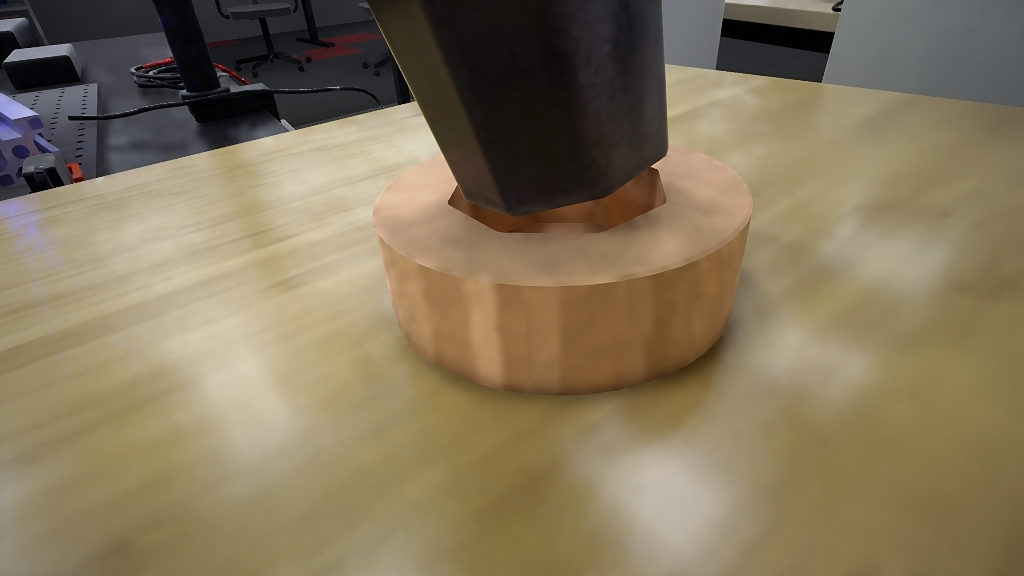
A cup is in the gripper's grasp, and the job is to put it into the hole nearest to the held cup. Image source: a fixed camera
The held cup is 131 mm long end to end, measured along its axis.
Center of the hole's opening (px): [556, 185]
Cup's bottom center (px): [564, 163]
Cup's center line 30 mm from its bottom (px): [531, 41]
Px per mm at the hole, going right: 3.7
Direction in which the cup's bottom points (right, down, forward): [0.29, 0.78, 0.55]
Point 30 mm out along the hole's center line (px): [554, 67]
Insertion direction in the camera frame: [0.06, 0.84, 0.54]
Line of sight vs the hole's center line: 67.8°
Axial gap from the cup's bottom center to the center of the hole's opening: 7.8 mm
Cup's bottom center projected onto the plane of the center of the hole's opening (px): [564, 192]
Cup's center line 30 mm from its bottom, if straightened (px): [562, 34]
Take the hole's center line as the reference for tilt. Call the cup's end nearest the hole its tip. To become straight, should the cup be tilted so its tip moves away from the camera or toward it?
It should be tilted so its tip moves toward the camera.
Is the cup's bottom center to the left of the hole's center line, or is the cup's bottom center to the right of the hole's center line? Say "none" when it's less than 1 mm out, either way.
Right
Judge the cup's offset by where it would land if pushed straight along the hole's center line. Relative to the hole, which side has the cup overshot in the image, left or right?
Right
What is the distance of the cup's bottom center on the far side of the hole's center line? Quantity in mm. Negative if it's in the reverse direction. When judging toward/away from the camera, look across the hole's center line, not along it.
-4.8
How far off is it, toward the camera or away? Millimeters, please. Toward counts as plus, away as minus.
+4.8 mm
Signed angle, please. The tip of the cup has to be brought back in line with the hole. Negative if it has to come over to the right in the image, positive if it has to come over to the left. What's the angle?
13.4°
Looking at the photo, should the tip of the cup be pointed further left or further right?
It should be pointed further left.
